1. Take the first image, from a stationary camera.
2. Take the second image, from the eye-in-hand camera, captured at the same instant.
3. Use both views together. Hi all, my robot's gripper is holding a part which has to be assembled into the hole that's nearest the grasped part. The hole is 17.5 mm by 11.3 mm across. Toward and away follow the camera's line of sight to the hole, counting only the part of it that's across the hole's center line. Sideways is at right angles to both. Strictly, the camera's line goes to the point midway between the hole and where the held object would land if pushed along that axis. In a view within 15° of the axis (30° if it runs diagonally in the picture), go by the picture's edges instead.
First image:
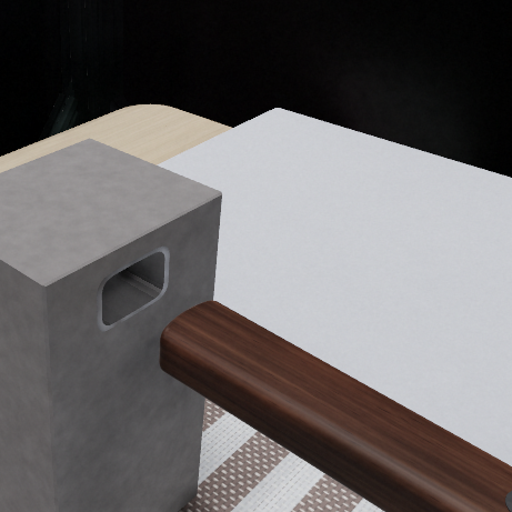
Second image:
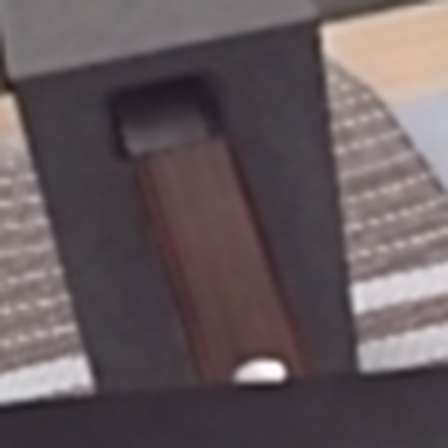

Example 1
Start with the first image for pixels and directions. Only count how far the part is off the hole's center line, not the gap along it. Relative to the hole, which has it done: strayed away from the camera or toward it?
away
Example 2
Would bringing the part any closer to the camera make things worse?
No
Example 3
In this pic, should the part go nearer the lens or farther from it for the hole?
Nearer
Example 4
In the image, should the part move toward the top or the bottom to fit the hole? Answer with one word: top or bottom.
top
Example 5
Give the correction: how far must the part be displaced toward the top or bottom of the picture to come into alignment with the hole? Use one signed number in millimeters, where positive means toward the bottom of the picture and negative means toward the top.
-2.6 mm
